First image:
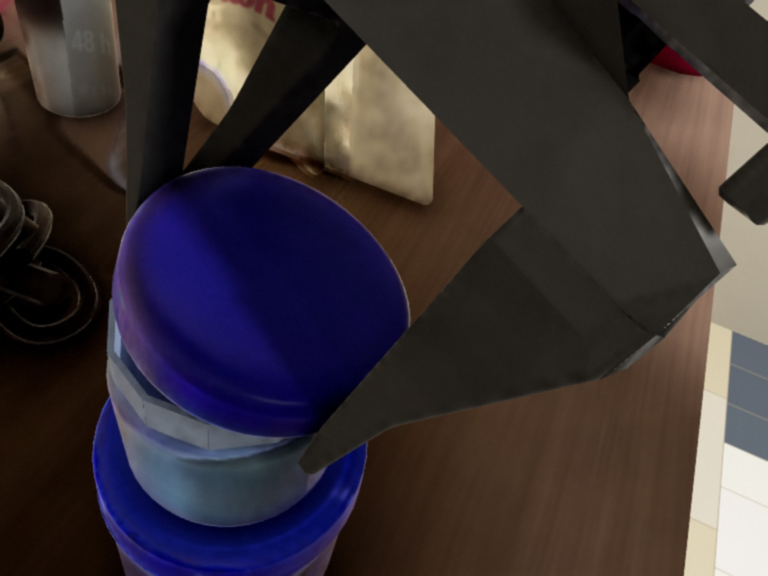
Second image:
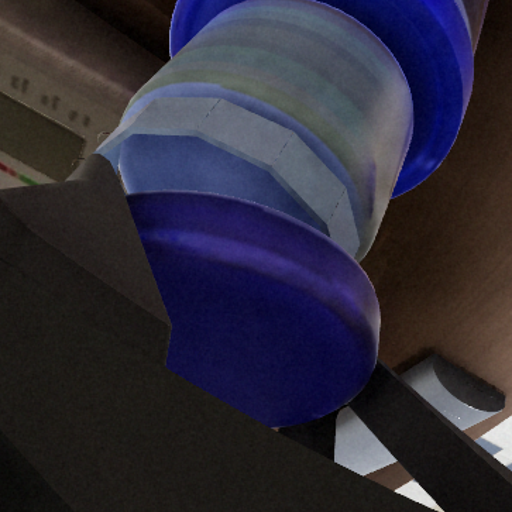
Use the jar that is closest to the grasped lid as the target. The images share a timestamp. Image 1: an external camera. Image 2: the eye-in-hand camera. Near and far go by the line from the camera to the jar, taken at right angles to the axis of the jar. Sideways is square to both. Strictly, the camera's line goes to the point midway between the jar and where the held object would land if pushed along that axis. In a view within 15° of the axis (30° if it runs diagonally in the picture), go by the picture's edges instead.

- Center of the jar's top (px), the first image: (234, 318)
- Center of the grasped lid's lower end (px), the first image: (261, 312)
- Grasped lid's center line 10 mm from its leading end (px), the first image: (275, 284)
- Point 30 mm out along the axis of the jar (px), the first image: (235, 217)
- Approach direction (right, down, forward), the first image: [-0.17, 0.66, 0.73]
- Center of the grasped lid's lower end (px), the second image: (216, 297)
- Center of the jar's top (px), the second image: (205, 241)
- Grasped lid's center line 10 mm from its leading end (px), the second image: (205, 341)
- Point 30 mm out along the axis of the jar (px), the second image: (122, 359)
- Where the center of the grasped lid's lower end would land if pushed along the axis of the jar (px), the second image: (236, 265)
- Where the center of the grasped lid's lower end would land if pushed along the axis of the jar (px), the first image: (259, 337)

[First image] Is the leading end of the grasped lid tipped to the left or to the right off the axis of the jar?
Left

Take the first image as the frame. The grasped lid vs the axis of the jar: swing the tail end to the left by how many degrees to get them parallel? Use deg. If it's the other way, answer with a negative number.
14.3

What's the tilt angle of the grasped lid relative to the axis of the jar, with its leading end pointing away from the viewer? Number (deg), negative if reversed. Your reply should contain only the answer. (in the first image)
3.7

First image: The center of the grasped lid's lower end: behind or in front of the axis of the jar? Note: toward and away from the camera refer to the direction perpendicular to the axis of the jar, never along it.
In front

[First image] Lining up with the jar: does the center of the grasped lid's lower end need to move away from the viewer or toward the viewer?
Away

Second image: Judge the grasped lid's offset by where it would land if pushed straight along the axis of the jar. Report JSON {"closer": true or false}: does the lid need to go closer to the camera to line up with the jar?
{"closer": true}

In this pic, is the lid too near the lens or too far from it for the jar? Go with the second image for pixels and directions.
Too far
